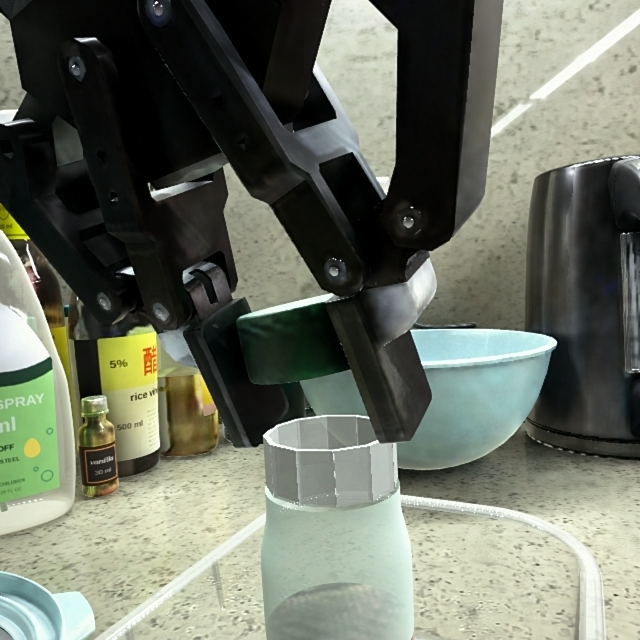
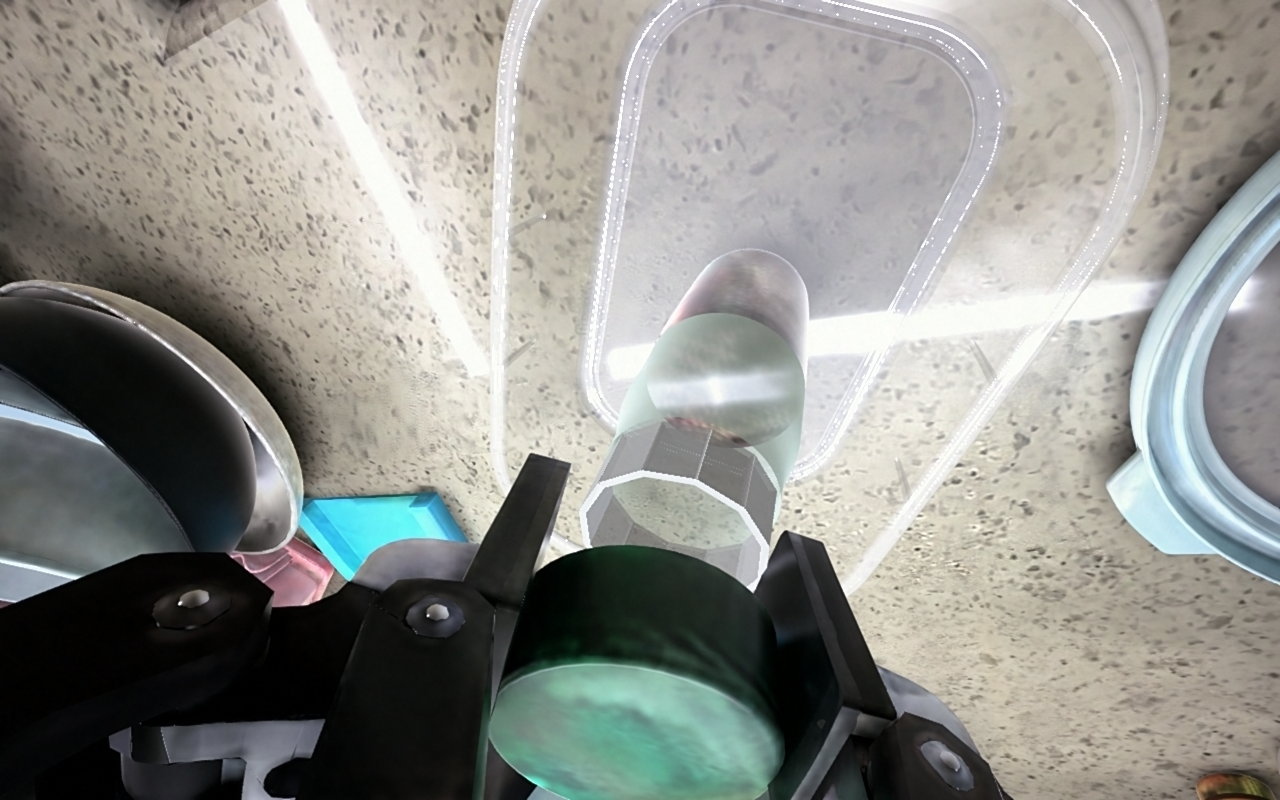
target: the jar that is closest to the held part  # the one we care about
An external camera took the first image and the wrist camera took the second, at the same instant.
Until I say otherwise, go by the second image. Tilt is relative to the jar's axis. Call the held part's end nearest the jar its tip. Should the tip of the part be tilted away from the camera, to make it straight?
No
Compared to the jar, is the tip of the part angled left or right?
Left.
